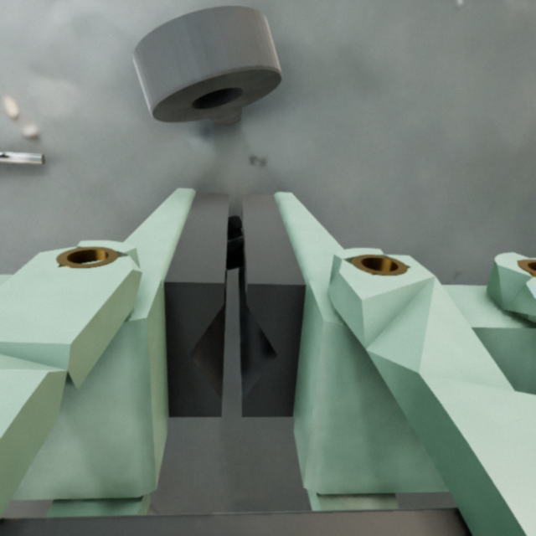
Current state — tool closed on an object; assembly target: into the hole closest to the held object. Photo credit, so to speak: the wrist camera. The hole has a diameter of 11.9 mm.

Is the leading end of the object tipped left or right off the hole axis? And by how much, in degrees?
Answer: left, 1°
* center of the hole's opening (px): [217, 98]
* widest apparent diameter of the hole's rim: 55 px
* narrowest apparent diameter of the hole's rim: 15 px
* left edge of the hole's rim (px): [191, 106]
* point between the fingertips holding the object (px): [233, 240]
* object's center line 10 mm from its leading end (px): [241, 259]
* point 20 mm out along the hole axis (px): [244, 188]
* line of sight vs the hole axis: 75°
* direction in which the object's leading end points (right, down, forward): [-0.30, -0.95, -0.09]
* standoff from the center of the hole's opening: 25.2 mm
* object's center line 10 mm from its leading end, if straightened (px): [240, 259]
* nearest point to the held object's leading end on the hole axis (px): [251, 210]
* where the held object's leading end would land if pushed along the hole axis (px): [194, 107]
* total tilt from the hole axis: 2°
